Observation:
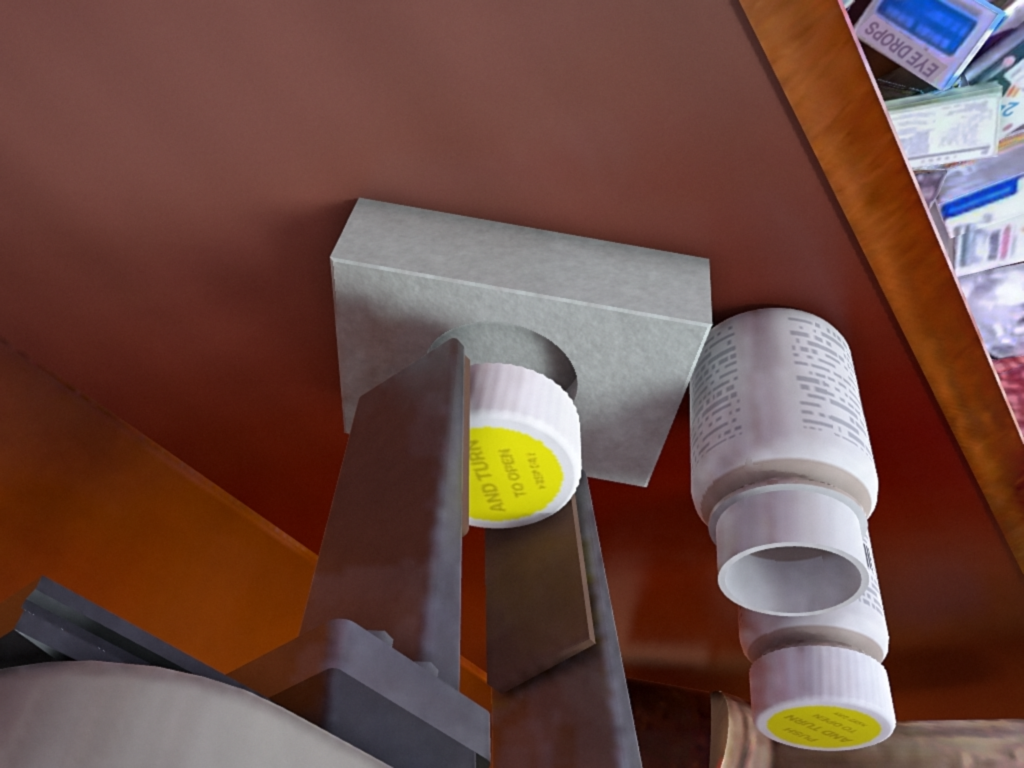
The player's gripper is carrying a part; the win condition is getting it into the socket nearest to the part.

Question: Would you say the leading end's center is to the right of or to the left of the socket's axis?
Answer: Right
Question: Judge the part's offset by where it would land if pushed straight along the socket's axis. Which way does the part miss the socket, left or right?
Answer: right
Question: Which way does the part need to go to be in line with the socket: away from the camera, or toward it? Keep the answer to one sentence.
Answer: It needs to go away from the camera.
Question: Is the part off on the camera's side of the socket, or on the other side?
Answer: the camera's side
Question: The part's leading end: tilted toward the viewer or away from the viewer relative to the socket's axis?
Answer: Away
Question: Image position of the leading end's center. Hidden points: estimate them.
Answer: x=495, y=426
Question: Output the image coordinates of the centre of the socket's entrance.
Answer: x=499, y=379
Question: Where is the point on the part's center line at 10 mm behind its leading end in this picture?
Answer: x=493, y=459
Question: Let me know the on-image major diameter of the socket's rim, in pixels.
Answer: 156
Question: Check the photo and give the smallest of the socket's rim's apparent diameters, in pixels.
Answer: 106
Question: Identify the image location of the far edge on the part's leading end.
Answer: x=485, y=480
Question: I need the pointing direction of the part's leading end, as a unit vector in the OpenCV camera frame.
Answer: [0.04, -0.67, 0.74]
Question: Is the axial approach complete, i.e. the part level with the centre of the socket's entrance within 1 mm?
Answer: No
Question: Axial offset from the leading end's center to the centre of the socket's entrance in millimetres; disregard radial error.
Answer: 25.0 mm
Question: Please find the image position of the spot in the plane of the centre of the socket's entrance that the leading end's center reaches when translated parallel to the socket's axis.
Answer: x=511, y=349
